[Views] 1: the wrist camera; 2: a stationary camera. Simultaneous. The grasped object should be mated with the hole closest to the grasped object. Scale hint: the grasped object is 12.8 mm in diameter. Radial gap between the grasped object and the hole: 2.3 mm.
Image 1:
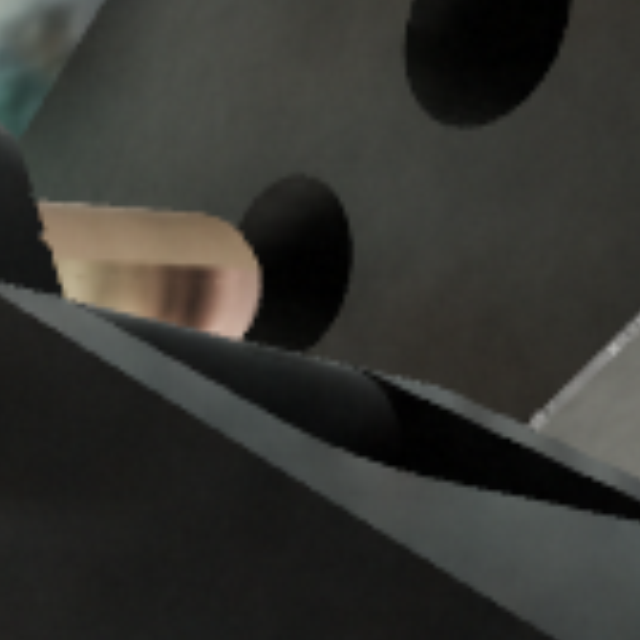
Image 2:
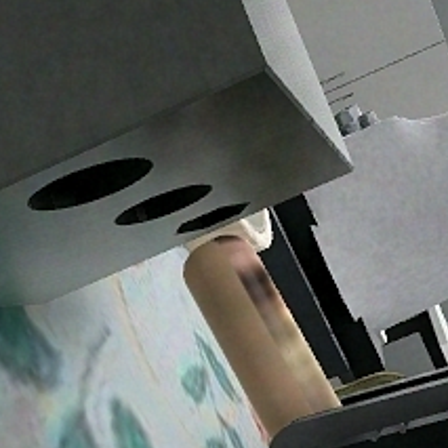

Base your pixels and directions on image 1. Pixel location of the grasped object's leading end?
(230, 288)
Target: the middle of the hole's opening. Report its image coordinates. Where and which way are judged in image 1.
(285, 267)
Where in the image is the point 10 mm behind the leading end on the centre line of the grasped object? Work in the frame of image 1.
(144, 284)
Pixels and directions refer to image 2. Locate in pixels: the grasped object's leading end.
(207, 243)
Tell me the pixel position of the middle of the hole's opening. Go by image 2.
(163, 205)
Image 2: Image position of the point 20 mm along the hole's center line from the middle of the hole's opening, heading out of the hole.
(206, 315)
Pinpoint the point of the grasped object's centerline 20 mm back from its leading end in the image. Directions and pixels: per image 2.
(265, 348)
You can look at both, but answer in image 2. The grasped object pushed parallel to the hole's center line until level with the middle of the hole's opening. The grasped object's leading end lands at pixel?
(188, 194)
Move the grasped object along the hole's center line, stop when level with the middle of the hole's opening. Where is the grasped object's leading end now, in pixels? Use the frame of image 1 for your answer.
(307, 301)
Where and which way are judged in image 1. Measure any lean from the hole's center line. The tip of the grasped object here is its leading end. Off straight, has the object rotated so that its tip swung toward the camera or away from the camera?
Away from the camera
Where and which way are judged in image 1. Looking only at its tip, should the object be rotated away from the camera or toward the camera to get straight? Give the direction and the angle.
Toward the camera, 6°
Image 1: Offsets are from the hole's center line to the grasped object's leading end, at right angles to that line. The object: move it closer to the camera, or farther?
Farther
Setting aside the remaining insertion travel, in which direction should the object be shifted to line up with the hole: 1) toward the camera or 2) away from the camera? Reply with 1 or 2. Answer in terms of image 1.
2
